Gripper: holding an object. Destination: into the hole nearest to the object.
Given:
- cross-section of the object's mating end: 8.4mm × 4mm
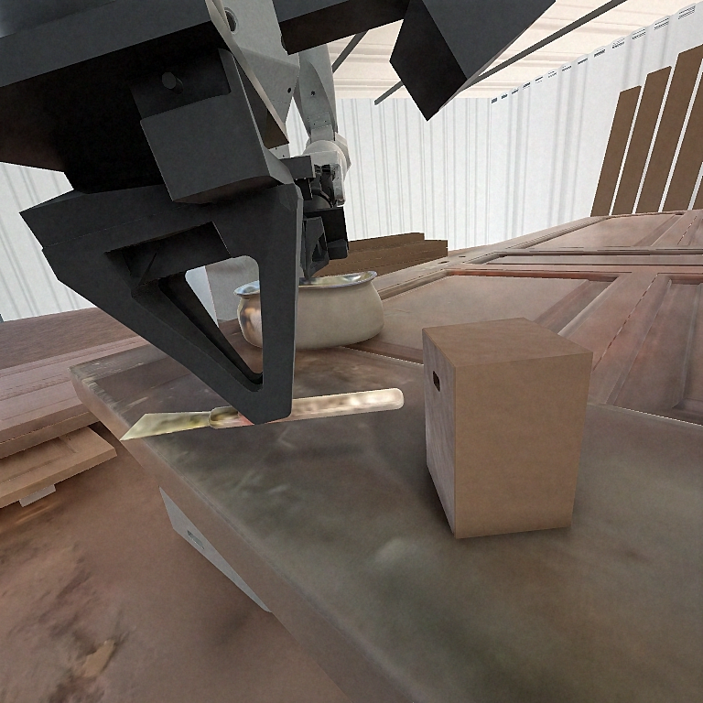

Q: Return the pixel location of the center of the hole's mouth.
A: [436, 381]

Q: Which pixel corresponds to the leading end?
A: [403, 397]

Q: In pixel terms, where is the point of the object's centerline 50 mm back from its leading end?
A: [274, 411]

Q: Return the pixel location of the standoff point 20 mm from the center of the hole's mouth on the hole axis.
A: [384, 386]

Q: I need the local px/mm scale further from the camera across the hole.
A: 0.6

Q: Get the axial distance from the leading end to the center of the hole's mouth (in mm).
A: 13.1 mm

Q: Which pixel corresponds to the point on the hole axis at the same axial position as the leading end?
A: [402, 384]

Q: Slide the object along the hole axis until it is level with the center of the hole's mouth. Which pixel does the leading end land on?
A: [436, 394]

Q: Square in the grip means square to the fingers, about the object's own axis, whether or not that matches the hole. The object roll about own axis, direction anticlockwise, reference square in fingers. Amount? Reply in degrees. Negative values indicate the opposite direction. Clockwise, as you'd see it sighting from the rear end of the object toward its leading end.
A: -22

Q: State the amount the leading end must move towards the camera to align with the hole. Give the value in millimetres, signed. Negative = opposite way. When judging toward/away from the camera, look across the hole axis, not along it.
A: 2.4

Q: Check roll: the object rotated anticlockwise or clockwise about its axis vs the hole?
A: clockwise

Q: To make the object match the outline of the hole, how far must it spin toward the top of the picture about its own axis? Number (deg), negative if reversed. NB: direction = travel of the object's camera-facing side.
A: 23

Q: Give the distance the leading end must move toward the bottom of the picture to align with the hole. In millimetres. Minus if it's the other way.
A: -5.0

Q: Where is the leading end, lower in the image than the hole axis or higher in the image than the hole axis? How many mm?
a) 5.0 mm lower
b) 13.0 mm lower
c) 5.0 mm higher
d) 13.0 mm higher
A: a
